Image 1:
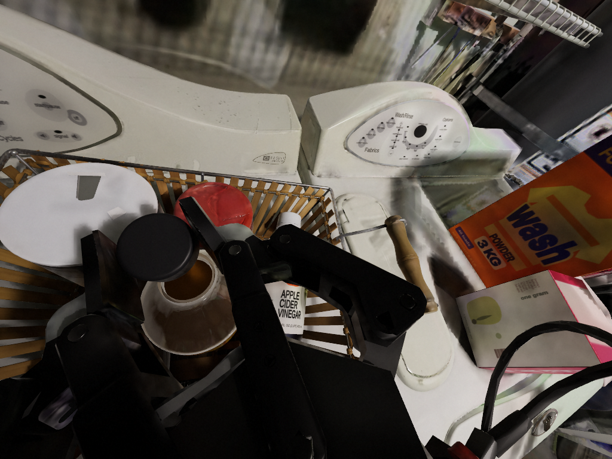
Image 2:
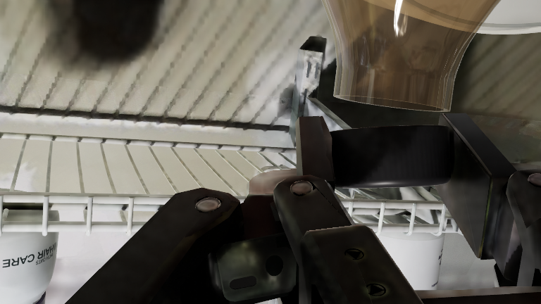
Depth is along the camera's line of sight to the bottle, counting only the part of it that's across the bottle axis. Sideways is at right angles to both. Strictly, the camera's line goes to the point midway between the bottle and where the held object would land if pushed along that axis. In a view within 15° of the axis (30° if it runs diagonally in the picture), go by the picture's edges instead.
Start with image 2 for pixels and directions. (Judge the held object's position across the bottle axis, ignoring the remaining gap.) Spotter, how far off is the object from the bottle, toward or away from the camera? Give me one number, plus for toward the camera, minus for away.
-14.1 mm

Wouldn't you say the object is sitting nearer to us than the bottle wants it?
No

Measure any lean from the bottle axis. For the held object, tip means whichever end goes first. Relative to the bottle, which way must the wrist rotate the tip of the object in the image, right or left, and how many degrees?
Right, 11 degrees

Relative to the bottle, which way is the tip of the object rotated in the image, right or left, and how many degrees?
Left, 11 degrees

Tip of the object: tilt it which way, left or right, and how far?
11° to the right

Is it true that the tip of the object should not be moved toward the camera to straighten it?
No

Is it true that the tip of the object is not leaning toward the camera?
Yes

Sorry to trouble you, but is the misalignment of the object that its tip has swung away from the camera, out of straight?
Yes
